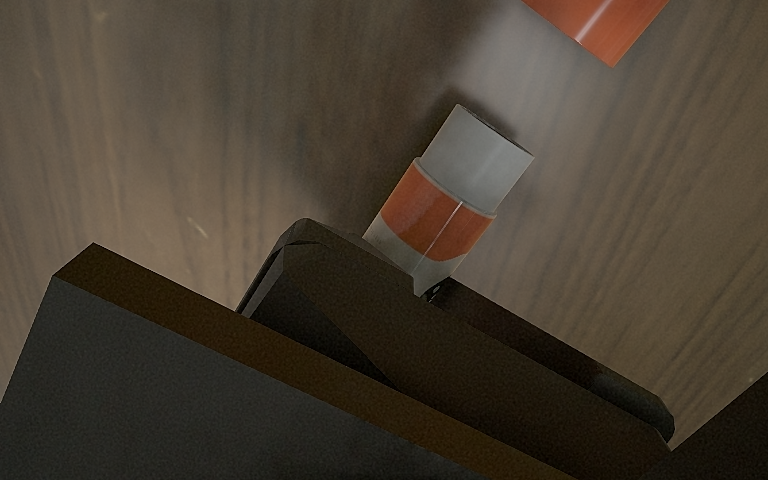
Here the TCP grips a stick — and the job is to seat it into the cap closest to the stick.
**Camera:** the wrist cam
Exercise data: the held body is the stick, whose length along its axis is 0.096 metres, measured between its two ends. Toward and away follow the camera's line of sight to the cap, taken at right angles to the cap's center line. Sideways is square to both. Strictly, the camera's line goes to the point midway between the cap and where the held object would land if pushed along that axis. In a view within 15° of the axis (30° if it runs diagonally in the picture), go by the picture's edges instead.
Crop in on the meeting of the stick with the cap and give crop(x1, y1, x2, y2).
crop(340, 0, 730, 390)
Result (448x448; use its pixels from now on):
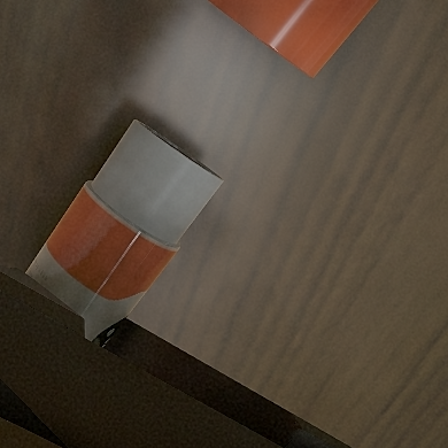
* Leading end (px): x=179, y=149
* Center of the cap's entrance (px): x=257, y=36
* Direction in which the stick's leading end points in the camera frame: [0.53, -0.78, -0.33]
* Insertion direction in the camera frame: [0.52, -0.70, -0.50]
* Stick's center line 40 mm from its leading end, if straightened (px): x=81, y=273
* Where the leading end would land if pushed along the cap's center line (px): x=263, y=41
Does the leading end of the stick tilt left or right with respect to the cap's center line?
Left
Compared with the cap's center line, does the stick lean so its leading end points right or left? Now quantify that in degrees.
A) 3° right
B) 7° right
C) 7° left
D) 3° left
D
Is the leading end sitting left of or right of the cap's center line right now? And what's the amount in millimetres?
Right, 1.7 mm
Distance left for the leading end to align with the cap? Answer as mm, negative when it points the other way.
1.7
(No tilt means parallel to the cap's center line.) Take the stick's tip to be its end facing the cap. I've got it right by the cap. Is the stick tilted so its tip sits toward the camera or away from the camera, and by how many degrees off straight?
Tip away from the camera, 10°
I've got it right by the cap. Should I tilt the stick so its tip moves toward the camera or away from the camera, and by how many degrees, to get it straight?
Tip toward the camera, 10°
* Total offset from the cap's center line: 2.5 mm
